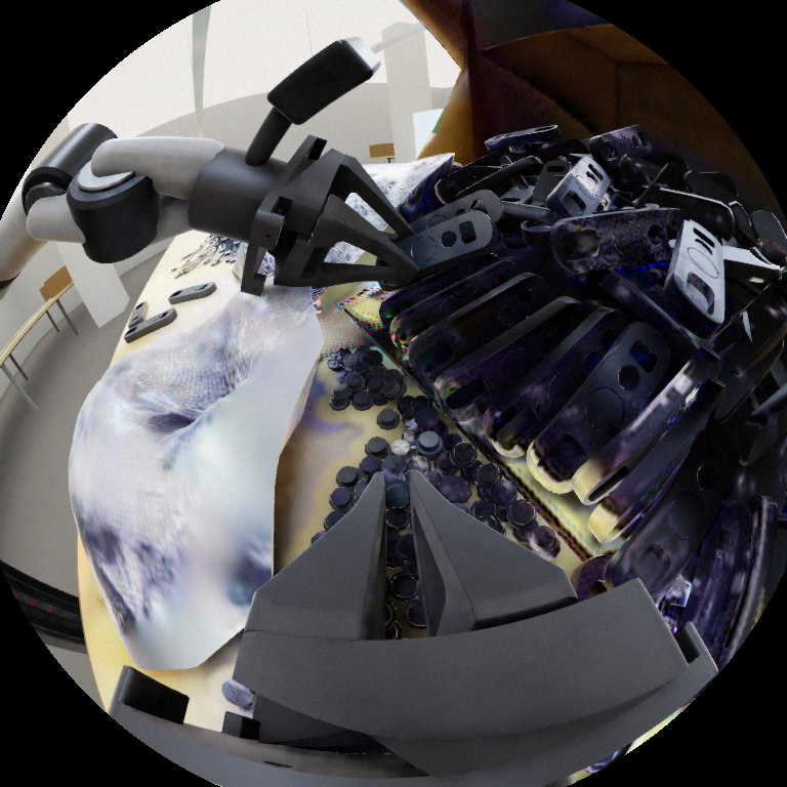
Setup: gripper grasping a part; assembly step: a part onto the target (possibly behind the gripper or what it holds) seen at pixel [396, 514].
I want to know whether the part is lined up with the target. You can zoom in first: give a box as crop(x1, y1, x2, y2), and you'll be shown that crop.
crop(340, 450, 450, 560)
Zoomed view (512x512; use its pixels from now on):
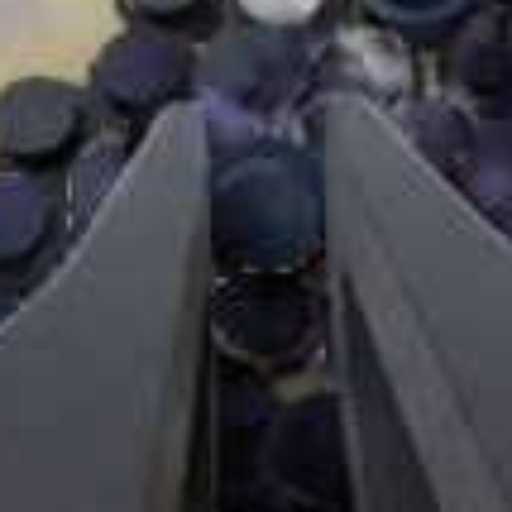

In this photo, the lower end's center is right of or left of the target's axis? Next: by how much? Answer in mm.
2.1 mm right

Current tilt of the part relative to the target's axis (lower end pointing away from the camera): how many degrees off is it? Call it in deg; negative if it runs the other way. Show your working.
Lower end at [265, 208]
10 mm back along its center line: [271, 234]
If it were straight, that would be at [256, 161]
The difference has a component of 65.5 px towards the camera
At about 10.94 px/mm, that's 65.5 / 10.94 = 6.0 mm
Its top leans asin(6.0 / 10) = 37° that way, so its lower end points away from the camera
Answer: 37

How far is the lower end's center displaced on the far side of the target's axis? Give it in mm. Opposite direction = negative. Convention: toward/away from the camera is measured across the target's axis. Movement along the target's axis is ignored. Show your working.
Lower end at [265, 208], target at [261, 303]
Gap along the axis ≈ 6.5 mm
Pushed straight on, it lands at [270, 235]
Its miss has a component of 64.4 px away from the camera
Scale that way ≈ 9.95 px/mm
Offset = 64.4 / 9.95 = 6.5 mm
Answer: 6.5
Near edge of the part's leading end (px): [280, 277]
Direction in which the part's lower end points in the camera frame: [-0.03, 0.12, 0.99]
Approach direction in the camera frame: [0.09, 0.68, 0.73]
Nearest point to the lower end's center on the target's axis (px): [256, 278]
